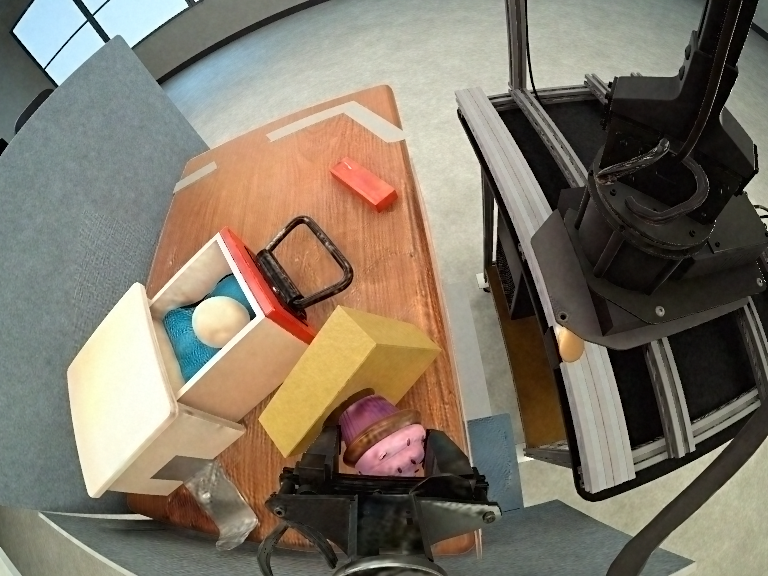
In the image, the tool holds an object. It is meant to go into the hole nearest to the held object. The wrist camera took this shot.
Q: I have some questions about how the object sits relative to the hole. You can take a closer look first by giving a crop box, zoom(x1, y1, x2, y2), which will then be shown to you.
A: zoom(280, 290, 450, 460)
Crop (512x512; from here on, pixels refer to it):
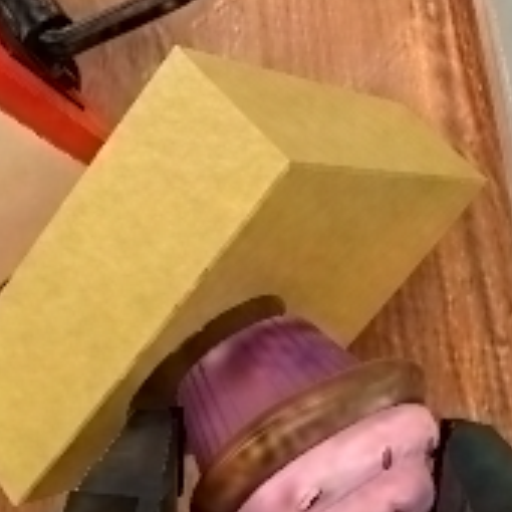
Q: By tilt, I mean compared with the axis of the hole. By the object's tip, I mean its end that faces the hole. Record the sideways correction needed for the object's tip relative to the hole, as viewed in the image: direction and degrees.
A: Left, 8°
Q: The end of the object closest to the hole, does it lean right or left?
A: It leans right.
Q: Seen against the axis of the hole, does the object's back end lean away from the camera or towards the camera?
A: Towards
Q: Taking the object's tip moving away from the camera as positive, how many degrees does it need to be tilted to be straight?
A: -3°
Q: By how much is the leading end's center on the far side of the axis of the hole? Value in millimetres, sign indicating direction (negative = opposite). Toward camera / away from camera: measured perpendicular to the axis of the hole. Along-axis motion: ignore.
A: 3.9
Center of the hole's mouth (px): [208, 365]
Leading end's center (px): [241, 359]
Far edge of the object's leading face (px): [257, 379]
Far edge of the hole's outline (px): [228, 386]
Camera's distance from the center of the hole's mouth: 20.4 cm
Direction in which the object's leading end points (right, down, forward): [-0.55, -0.62, 0.57]
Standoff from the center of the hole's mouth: 2.3 mm
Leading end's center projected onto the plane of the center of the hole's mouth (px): [234, 351]
